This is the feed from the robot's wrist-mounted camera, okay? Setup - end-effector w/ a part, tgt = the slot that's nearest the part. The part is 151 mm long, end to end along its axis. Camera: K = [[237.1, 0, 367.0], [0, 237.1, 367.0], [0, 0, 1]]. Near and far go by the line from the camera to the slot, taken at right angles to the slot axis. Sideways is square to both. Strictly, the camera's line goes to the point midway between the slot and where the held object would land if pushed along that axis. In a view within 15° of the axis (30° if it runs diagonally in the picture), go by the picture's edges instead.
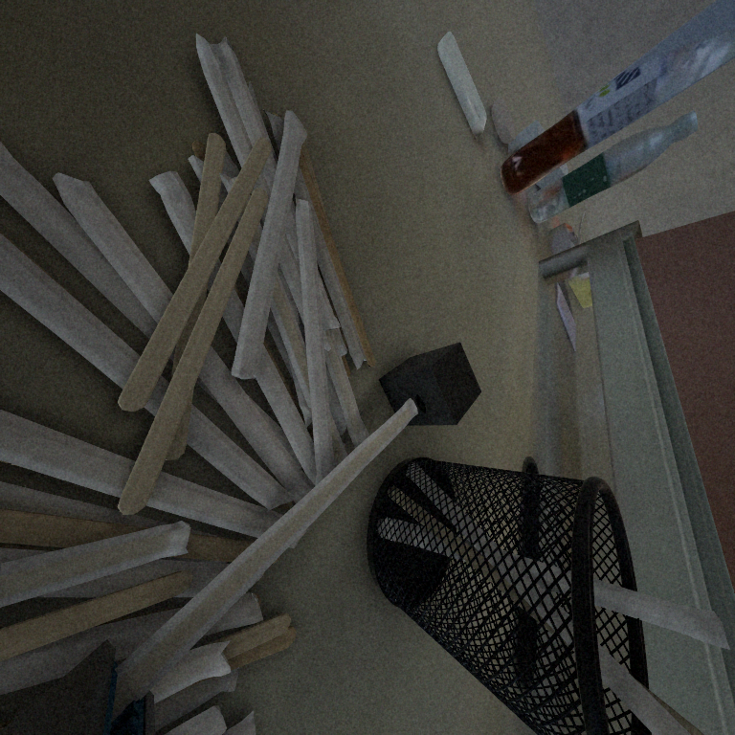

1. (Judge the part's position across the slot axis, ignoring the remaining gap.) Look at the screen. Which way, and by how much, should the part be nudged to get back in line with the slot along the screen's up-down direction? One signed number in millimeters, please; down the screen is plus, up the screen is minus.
+2 mm
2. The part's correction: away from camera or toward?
Away from the camera.
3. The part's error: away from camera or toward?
Toward the camera.
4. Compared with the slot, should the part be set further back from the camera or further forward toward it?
Further back
